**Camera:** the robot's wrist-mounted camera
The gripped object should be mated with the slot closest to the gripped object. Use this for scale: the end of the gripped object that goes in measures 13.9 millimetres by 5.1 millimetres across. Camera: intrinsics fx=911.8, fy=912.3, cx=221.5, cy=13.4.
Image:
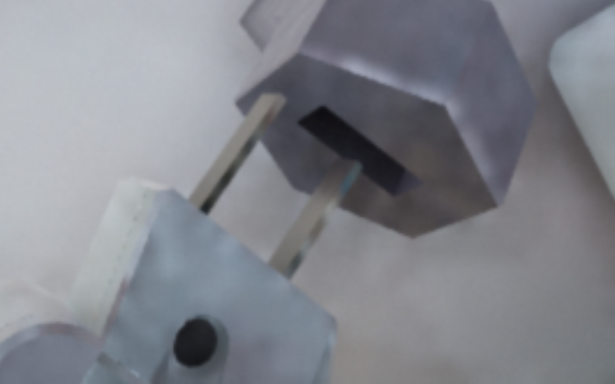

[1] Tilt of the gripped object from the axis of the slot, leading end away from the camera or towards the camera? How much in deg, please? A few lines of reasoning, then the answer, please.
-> If it were straight, the gripped object would be seen about 58° from end-on
It's seen about 75° from end-on
Its tail end leans 75 - 58 = 17° away from the camera, so its leading end points towards the camera
Answer: Towards, 17°
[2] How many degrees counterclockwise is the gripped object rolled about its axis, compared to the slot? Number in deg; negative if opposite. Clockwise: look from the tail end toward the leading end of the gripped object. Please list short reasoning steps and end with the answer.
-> Across its leading end, its midline runs from [270, 92] to [353, 164]
Matched to the slot, that would run from [266, 93] to [358, 164]
So it's rolled about 10° clockwise
Answer: -10
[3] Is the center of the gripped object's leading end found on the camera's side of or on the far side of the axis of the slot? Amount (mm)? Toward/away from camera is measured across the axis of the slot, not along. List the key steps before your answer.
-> Leading end at [312, 129], slot at [359, 152]
Gap along the axis ≈ 1.5 mm
Pushed straight in, it lands at [317, 119]
Its miss has a component of 9.5 px towards the camera
Scale that way ≈ 4.49 px/mm
Offset = 9.5 / 4.49 = 2.1 mm
Answer: Camera's side, 2.1 mm
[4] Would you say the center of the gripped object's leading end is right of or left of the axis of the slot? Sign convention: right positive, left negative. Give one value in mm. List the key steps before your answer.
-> Leading end at [312, 129], slot at [359, 152]
Gap along the axis ≈ 1.5 mm
Pushed straight in, it lands at [317, 119]
Its miss has a component of 52.0 px left
Scale that way ≈ 8.52 px/mm
Offset = 52.0 / 8.52 = 6.1 mm
Answer: -6.1
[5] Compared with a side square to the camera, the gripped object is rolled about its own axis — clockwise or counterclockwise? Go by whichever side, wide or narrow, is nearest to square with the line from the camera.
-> Clockwise
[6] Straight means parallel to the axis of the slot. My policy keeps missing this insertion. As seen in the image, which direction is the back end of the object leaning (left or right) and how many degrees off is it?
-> Left, 6 degrees
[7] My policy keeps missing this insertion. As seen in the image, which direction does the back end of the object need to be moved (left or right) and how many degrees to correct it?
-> Right, 6 degrees
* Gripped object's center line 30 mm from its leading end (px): [162, 352]
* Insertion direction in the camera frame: [0.46, -0.68, 0.57]
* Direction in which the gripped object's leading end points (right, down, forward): [0.57, -0.76, 0.30]
